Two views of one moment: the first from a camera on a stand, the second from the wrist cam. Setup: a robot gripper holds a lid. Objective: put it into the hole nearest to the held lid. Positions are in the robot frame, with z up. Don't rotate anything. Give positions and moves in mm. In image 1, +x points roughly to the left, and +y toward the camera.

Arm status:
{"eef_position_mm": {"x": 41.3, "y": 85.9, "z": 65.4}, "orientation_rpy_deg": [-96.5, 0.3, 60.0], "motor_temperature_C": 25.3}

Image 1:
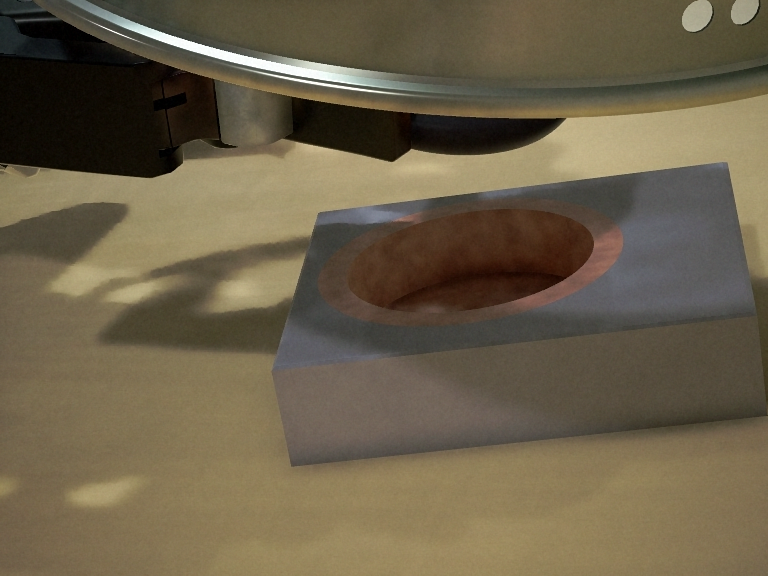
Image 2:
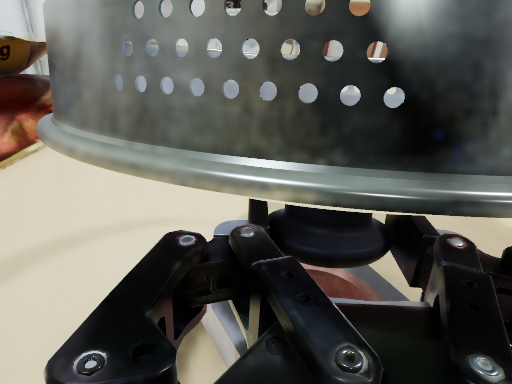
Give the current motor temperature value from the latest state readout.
25.3 C

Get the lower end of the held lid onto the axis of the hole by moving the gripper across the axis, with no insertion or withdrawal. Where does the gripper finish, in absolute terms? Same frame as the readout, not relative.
{"x": 43.3, "y": 84.5, "z": 65.4}
